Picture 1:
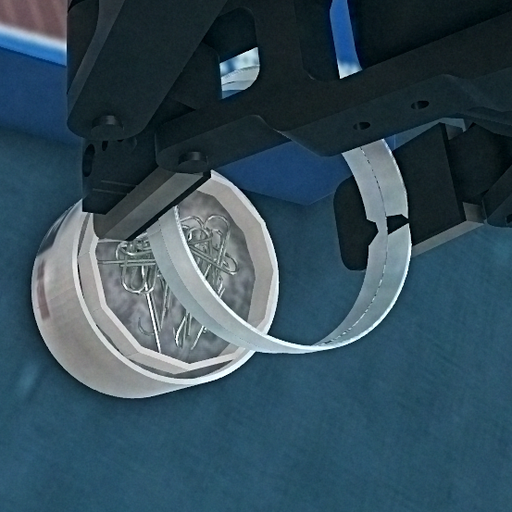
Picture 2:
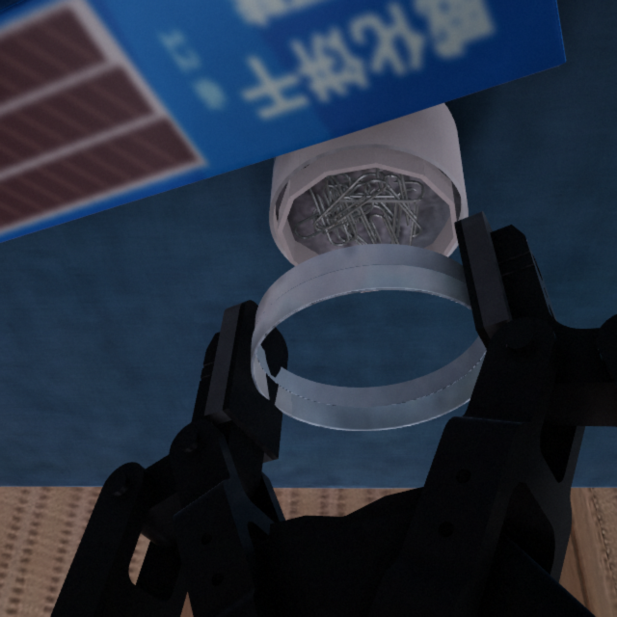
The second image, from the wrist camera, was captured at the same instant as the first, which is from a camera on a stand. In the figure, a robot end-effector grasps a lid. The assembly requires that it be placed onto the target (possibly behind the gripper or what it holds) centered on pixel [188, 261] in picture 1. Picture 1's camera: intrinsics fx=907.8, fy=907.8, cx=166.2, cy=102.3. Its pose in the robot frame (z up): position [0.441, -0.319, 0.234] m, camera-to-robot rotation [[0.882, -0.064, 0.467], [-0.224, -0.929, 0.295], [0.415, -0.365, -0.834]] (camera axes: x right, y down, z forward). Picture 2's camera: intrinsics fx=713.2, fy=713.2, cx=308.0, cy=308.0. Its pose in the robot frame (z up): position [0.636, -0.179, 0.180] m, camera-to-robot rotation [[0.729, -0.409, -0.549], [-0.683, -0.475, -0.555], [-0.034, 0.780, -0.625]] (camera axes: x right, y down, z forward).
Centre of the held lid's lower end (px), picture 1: [262, 215]
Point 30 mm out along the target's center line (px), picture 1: [248, 231]
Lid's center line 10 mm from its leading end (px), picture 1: [290, 203]
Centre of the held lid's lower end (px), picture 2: [370, 324]
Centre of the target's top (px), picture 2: [367, 234]
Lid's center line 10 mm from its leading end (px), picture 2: [374, 357]
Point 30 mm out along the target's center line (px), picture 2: [370, 318]
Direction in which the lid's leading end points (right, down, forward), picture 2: [-0.03, -0.77, 0.63]
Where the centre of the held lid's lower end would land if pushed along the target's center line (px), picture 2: [368, 226]
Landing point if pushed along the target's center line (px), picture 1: [192, 251]
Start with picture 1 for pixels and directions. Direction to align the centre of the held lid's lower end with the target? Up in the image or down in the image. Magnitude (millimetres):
Down, 1.7 mm
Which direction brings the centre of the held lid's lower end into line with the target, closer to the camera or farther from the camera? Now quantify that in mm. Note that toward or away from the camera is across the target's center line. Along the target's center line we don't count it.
Closer, 2.4 mm
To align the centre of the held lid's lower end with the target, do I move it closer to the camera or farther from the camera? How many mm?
Closer, 2.4 mm
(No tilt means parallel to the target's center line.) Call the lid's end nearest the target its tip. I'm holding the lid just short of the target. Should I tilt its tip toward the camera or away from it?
Away from the camera.
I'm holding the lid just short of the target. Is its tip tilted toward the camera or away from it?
Toward the camera.
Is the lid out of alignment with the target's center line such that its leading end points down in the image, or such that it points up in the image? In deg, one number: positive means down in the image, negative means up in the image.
-3
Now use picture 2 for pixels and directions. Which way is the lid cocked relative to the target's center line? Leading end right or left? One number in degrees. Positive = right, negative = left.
-4
